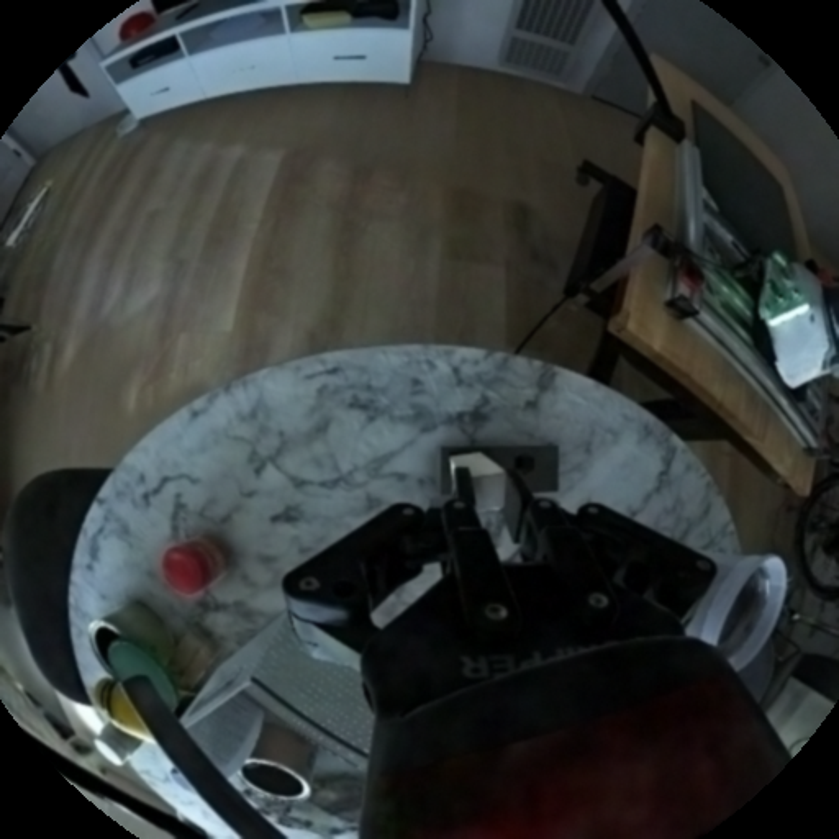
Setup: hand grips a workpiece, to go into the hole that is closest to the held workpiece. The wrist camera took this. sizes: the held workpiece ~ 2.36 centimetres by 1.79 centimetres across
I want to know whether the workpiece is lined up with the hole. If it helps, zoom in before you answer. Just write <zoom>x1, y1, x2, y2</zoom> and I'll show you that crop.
<zoom>410, 400, 580, 570</zoom>
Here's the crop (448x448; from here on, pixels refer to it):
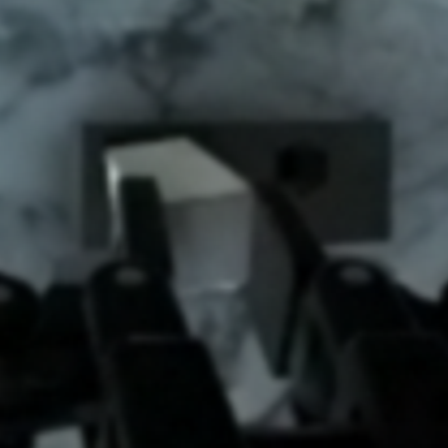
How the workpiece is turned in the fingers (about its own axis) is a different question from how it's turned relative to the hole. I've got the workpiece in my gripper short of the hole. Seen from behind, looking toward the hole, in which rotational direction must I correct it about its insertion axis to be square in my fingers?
Clockwise
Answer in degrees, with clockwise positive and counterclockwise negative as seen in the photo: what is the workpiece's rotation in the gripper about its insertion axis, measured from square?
-9°
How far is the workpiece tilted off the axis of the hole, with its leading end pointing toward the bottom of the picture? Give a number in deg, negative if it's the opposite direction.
-5
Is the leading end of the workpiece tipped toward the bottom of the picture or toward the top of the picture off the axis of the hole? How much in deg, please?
up, 5°
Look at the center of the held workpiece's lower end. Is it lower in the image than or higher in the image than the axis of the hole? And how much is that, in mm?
0 mm
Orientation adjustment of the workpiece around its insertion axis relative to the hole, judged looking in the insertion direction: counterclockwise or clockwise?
clockwise
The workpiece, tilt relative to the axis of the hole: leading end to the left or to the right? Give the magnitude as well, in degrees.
right, 6°
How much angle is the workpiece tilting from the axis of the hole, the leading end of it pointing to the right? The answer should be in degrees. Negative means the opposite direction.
+6
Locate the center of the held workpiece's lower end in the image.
x=149, y=173
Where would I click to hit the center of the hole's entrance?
x=146, y=171
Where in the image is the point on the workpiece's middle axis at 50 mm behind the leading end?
x=171, y=203
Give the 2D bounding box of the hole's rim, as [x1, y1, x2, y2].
[104, 138, 187, 204]
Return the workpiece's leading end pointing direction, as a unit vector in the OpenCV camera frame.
[0.04, -0.01, 1.00]
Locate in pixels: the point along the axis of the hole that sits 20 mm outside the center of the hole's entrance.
x=160, y=175
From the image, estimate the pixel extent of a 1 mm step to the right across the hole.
3.4
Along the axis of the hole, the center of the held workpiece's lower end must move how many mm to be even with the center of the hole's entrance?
Can't tell exactly when looking along the axis: about 0 to 25 mm. A side view would settle it.
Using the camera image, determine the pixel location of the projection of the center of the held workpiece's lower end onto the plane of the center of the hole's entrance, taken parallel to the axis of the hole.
x=145, y=172
